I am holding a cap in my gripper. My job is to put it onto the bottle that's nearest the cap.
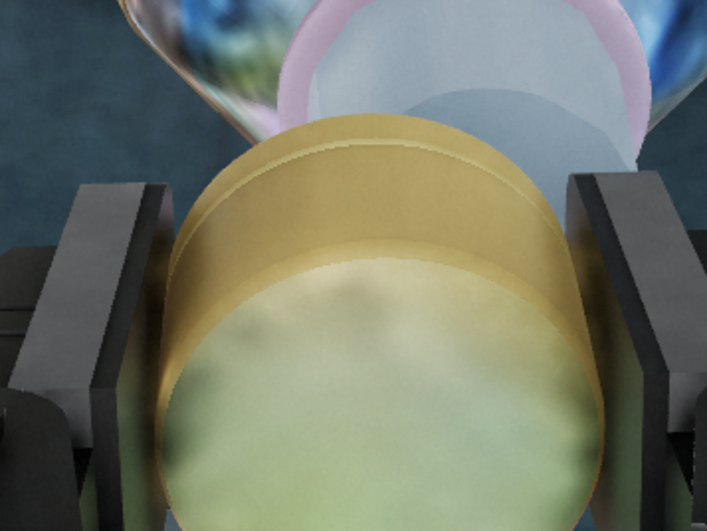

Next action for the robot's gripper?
Swing the cap's back end 5.0° away from the camera, pivoting on its leading end. Move the cap 0.93 cm right. Then guide it straight on.
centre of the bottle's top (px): (481, 231)
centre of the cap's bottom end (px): (370, 295)
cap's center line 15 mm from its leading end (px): (376, 402)
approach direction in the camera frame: [-0.04, -0.46, 0.89]
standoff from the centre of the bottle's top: 0.77 cm
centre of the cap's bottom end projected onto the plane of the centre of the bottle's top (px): (369, 240)
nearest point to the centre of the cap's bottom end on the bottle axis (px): (487, 286)
